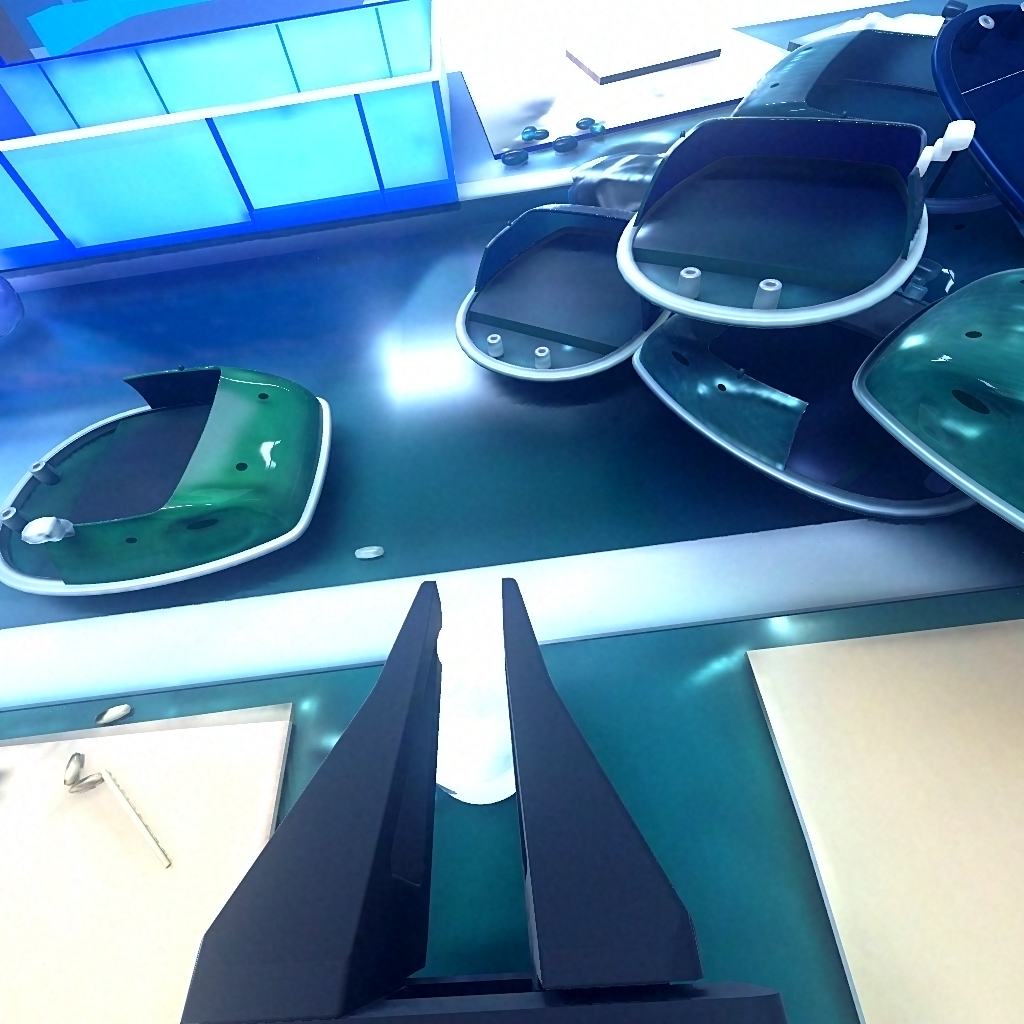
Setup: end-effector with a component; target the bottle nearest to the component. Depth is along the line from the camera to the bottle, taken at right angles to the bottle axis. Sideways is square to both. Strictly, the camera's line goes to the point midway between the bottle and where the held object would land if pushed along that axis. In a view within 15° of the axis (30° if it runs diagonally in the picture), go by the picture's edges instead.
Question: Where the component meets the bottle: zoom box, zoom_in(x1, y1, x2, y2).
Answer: zoom_in(370, 530, 620, 780)
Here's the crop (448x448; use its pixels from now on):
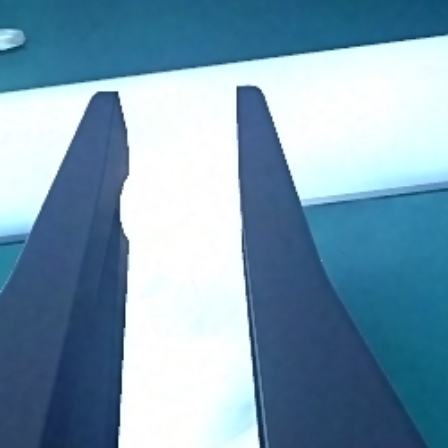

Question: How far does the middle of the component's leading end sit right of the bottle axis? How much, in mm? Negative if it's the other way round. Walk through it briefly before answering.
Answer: Leading end at (188, 218), bottle at (148, 266)
Gap along the axis ≈ 11.9 mm
Pushed straight on, it lands at (200, 247)
Its miss has a component of 54.8 px right
Scale that way ≈ 6.47 px/mm
Offset = 54.8 / 6.47 = 8.5 mm
So: 8.5

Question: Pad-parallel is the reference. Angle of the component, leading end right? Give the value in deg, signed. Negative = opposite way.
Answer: 1

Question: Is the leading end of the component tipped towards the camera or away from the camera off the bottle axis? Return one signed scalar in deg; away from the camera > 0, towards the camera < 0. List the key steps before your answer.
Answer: If it were straight, the component would be seen about 24° from end-on
It's seen about 8° from end-on
Its top leans 24 - 8 = 16° towards the camera, so its leading end points away from the camera
So: 16

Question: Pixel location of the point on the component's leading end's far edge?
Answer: (162, 167)

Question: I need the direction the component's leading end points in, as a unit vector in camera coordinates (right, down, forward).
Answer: [0.01, 0.37, 0.93]

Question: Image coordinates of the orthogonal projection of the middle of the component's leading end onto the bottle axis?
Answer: (133, 239)
